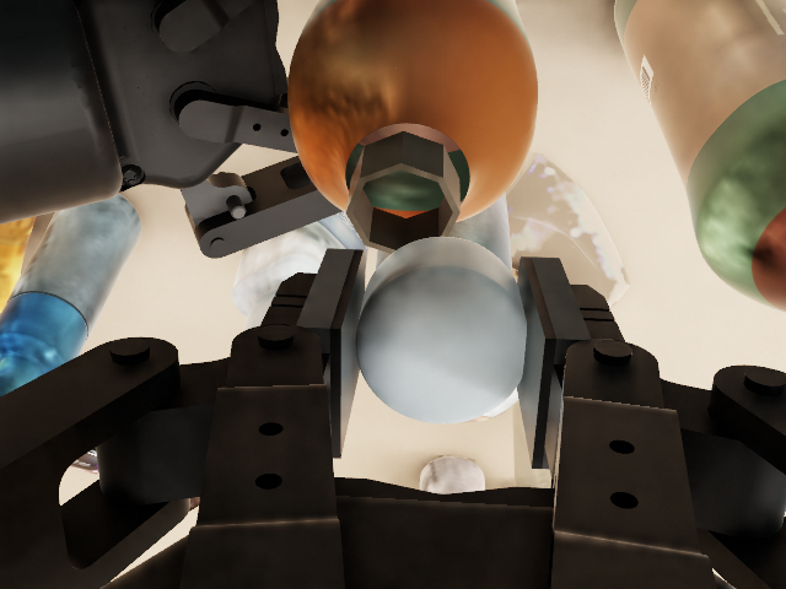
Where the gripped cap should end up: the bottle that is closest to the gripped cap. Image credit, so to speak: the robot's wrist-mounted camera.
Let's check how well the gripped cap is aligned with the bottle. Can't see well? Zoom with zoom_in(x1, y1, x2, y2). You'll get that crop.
zoom_in(230, 120, 620, 510)
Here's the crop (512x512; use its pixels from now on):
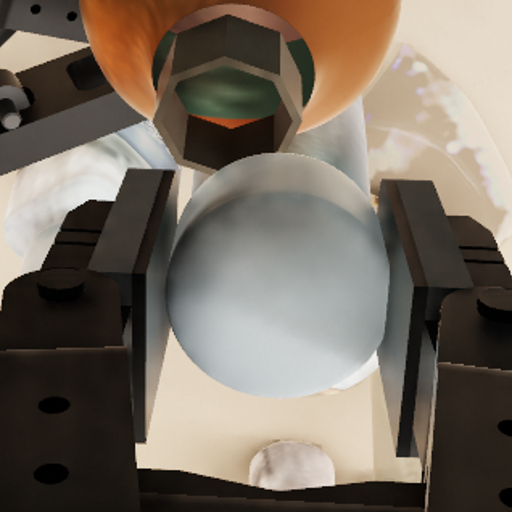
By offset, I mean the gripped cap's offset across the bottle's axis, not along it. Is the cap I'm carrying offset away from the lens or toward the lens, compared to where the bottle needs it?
It's offset away from the lens.
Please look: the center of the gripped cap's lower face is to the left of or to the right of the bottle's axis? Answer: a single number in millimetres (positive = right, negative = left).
8.5
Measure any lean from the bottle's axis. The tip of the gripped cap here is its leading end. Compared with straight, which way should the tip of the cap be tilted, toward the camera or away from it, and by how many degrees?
Toward the camera, 17°
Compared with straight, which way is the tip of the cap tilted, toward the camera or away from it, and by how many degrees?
Away from the camera, 17°
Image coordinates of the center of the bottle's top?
[226, 121]
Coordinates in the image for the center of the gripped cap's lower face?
[278, 249]
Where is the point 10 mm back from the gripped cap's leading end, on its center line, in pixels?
[278, 278]
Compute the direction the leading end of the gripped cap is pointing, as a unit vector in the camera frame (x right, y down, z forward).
[0.05, -0.38, 0.92]
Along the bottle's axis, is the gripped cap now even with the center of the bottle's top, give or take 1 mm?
No
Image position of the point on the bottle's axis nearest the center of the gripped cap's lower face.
[218, 241]
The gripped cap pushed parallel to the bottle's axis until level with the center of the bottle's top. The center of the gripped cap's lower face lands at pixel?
[279, 128]
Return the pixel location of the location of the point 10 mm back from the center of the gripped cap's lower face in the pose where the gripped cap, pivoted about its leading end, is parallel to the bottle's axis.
[278, 297]
